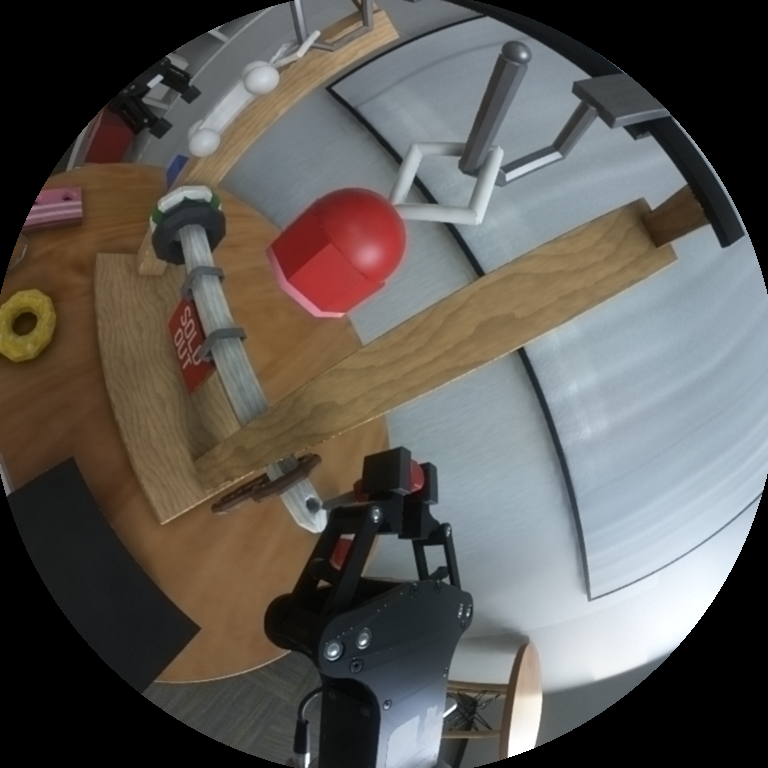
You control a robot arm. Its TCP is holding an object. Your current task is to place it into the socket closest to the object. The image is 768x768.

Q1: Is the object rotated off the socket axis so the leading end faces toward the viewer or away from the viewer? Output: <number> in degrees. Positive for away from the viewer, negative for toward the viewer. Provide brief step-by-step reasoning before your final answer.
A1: Leading end at [323, 507]
50 mm back along its center line: [404, 476]
If it were straight, that would be at [406, 486]
The difference has a component of 1.0 px away from the viewer
At about 1.17 px/mm, that's 1.0 / 1.17 = 0.9 mm
Its tail end leans asin(0.9 / 50) = 1° that way, so its leading end points toward the viewer
So: -1
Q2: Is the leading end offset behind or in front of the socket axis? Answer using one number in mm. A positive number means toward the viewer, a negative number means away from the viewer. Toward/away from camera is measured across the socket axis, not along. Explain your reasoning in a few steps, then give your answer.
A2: Leading end at [323, 507], socket at [312, 504]
Gap along the axis ≈ 4.6 mm
Pushed straight in, it lands at [317, 508]
Its miss has a component of 3.2 px away from the viewer
Scale that way ≈ 1.41 px/mm
Offset = 3.2 / 1.41 = 2.3 mm
So: -2.3
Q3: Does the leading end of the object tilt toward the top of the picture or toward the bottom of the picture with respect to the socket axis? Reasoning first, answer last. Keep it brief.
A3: Leading end at [323, 507]
50 mm back along its center line: [404, 476]
If it were straight, that would be at [406, 486]
The difference has a component of 9.7 px toward the top of the picture
At about 2.39 px/mm, that's 9.7 / 2.39 = 4.1 mm
Its tail end leans asin(4.1 / 50) = 5° that way, so its leading end points toward the bottom of the picture
So: down
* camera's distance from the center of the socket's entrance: 14.6 cm
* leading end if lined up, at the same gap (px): [318, 502]
